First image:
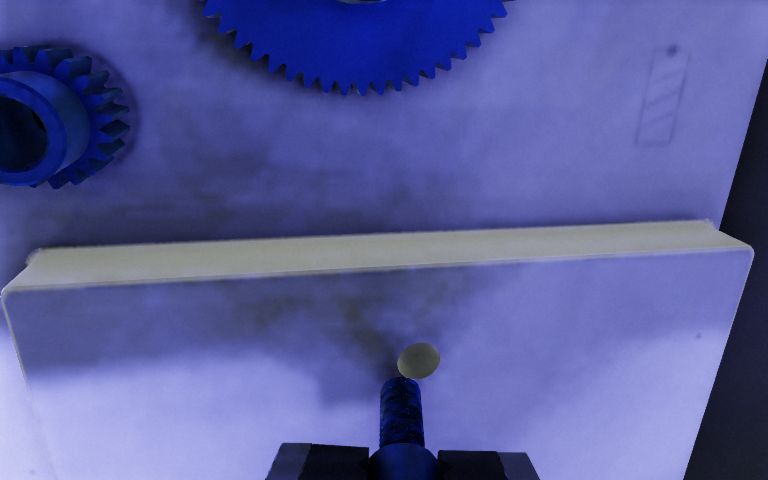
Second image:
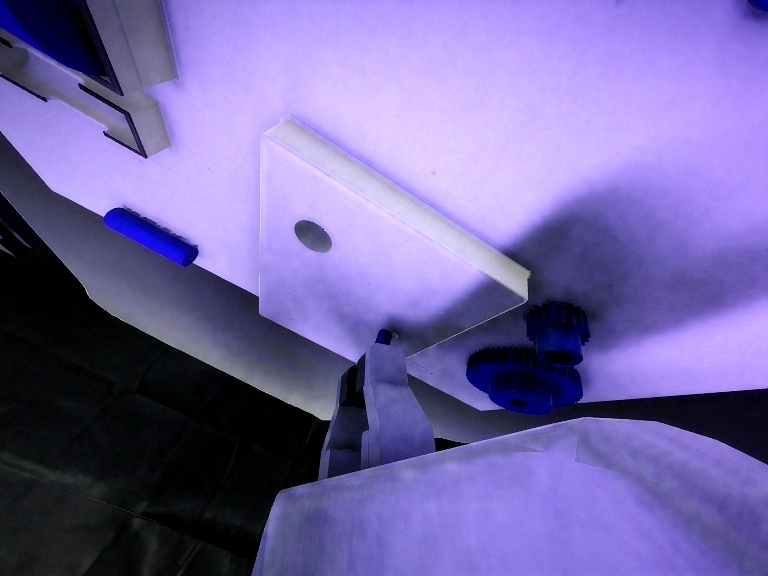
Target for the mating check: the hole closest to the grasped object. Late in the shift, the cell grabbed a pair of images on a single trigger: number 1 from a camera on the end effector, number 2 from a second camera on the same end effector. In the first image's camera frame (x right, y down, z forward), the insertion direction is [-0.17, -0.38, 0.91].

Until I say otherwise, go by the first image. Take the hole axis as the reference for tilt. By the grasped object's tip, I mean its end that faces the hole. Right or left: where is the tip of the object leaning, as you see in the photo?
right
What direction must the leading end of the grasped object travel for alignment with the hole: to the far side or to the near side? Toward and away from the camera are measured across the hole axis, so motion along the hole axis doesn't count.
near side
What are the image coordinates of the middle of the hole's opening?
[418, 361]
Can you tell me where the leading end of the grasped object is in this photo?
[400, 390]
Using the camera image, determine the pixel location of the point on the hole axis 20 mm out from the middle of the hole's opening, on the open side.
[444, 429]
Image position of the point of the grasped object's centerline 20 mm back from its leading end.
[401, 469]
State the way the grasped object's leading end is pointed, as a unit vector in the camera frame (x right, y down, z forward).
[0.02, -0.40, 0.91]
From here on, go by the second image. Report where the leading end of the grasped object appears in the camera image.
[385, 333]
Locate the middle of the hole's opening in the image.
[390, 334]
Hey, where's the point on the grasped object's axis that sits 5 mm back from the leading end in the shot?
[383, 340]
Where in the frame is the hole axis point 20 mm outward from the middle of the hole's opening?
[379, 365]
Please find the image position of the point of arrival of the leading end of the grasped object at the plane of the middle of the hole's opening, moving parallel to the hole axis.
[387, 328]
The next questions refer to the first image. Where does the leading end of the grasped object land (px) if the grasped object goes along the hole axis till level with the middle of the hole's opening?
[397, 380]
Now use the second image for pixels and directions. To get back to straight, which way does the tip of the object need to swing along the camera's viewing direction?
Toward the camera
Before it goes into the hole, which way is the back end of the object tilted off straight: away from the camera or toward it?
The back end is tilted 11° toward the camera.
